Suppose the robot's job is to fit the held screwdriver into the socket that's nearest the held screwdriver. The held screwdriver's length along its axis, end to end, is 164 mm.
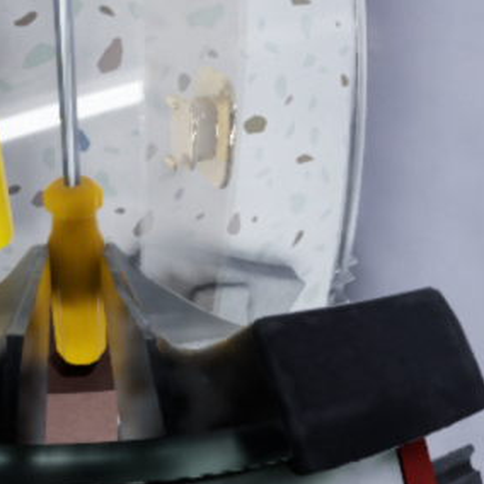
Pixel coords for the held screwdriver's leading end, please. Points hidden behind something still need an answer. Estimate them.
[81, 349]
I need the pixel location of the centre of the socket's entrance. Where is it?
[75, 358]
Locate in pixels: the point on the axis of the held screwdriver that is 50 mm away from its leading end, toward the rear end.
[75, 236]
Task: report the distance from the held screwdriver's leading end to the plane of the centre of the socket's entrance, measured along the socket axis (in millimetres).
8.2 mm
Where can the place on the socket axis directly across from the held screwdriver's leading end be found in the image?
[73, 345]
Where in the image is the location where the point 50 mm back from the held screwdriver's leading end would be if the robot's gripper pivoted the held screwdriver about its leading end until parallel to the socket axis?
[74, 241]
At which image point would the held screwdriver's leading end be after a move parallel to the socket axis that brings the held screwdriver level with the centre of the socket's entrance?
[82, 363]
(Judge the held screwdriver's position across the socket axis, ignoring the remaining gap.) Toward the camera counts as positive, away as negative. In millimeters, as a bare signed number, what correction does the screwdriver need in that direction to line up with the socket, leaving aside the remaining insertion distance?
-2.5
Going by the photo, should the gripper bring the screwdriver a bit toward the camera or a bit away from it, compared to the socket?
A bit away from the camera, 2.5 mm.
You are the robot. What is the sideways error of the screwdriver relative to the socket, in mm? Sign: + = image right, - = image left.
+2.6 mm
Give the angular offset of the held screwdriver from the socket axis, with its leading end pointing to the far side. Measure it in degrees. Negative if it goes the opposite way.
-3
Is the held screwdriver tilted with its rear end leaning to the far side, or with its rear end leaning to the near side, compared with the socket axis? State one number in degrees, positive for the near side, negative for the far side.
-3
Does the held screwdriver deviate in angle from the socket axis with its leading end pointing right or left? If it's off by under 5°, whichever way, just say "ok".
ok
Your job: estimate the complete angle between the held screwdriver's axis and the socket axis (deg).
3°
